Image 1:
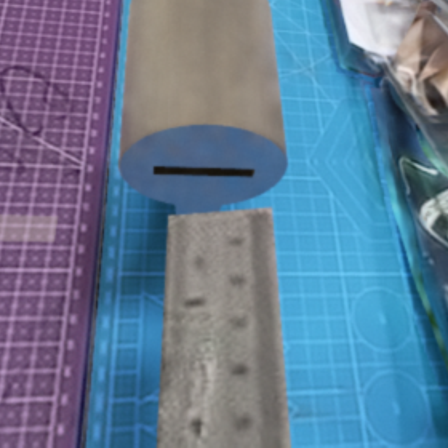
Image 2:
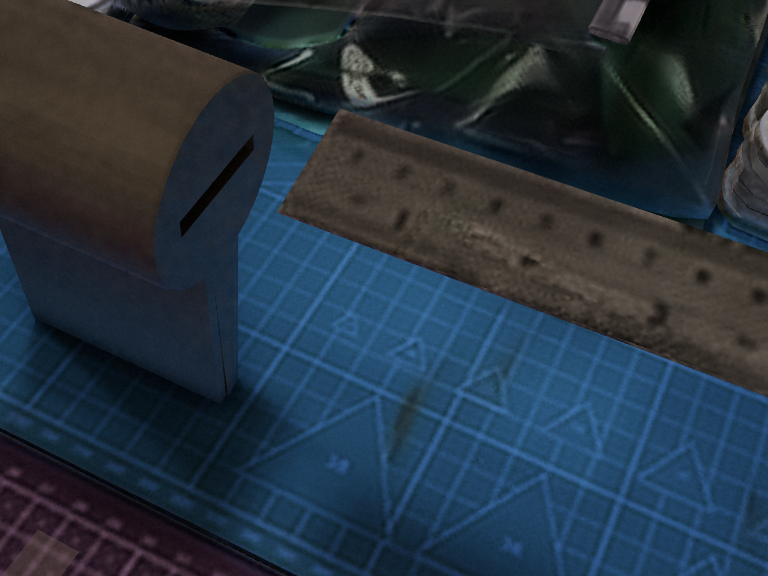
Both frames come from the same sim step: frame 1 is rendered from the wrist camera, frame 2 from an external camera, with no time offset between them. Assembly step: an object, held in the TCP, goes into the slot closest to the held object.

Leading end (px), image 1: (220, 212)
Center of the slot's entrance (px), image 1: (204, 171)
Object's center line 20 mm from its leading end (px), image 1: (221, 288)
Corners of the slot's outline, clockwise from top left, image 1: (153, 166), (255, 169), (252, 176), (153, 174)
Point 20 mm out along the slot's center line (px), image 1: (205, 234)
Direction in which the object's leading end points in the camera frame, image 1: [-0.04, -0.85, 0.53]
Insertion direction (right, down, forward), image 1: [-0.06, -0.89, 0.45]
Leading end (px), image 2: (310, 159)
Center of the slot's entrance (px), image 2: (218, 184)
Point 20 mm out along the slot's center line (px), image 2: (302, 218)
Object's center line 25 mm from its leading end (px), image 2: (424, 200)
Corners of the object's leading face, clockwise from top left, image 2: (339, 108), (340, 112), (279, 213), (277, 210)
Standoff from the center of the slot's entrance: 20.2 mm
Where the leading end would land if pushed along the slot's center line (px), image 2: (221, 124)
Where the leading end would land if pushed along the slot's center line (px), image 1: (217, 144)
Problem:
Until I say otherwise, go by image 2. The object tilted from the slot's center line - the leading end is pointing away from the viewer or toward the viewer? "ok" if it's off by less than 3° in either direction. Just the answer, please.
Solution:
Away
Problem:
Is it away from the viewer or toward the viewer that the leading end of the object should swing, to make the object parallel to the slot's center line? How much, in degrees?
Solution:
5° toward
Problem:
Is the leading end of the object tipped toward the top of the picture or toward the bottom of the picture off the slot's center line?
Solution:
Down
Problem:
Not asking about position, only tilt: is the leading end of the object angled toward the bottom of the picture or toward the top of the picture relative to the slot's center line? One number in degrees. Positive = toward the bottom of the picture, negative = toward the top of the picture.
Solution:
+2
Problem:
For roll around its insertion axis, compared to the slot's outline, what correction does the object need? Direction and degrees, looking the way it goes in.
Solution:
Clockwise 14°
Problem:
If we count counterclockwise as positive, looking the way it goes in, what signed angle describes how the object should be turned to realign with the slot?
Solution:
-14°
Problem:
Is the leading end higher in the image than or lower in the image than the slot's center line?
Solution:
Higher
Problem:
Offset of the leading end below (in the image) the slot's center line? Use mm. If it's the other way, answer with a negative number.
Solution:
-11.6
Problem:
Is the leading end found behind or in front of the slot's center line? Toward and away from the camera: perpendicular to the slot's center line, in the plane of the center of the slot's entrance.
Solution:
In front
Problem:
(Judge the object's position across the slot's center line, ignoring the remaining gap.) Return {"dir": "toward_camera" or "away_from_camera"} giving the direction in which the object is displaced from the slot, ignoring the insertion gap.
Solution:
{"dir": "toward_camera"}
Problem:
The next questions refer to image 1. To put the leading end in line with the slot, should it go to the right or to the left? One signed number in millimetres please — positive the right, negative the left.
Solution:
-3.9
